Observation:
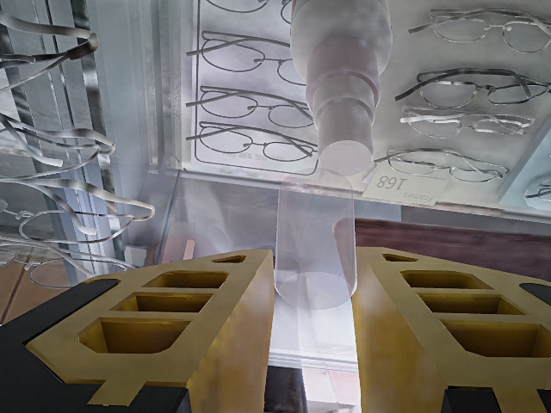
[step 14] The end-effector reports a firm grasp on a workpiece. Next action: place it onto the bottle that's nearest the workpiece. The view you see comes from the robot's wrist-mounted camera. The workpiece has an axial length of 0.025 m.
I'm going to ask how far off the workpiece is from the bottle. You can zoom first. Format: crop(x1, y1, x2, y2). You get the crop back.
crop(190, 90, 430, 330)
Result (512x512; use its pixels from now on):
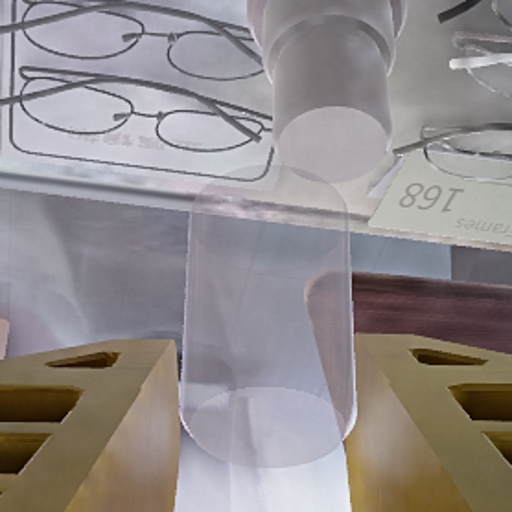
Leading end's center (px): (268, 220)
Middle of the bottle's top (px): (332, 146)
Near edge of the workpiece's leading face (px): (265, 164)
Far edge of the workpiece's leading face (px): (271, 270)
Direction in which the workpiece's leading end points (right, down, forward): [0.05, -0.76, 0.65]
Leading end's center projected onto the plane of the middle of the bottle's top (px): (269, 163)
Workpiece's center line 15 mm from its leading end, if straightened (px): (267, 338)
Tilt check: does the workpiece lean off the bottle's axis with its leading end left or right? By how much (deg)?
0.1° left
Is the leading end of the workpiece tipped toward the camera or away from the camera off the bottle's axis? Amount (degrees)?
0.6° away
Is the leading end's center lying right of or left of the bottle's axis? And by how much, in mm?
6.8 mm left
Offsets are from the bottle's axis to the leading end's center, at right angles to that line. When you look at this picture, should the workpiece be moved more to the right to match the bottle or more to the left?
right
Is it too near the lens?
No
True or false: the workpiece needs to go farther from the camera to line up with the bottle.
False
